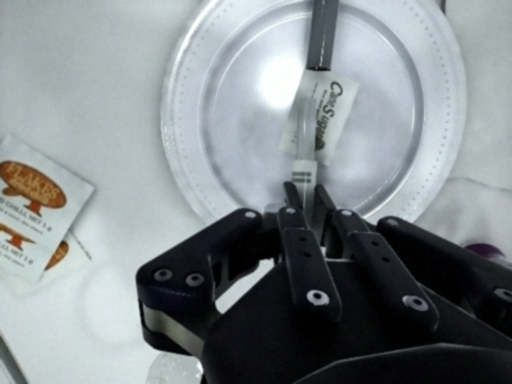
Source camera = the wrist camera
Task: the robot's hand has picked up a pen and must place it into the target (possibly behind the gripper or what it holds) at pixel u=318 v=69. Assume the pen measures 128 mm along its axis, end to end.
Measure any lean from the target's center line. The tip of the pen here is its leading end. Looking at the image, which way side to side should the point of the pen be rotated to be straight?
Right
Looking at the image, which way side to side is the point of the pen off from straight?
Left
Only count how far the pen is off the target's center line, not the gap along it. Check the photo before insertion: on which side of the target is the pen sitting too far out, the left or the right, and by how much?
The left, 4 mm
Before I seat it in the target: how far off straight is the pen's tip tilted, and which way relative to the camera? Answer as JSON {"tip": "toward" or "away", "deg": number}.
{"tip": "away", "deg": 15}
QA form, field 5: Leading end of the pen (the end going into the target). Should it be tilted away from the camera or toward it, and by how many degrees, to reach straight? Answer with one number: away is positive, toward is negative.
-15°
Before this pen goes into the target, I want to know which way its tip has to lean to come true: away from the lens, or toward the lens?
Toward the lens
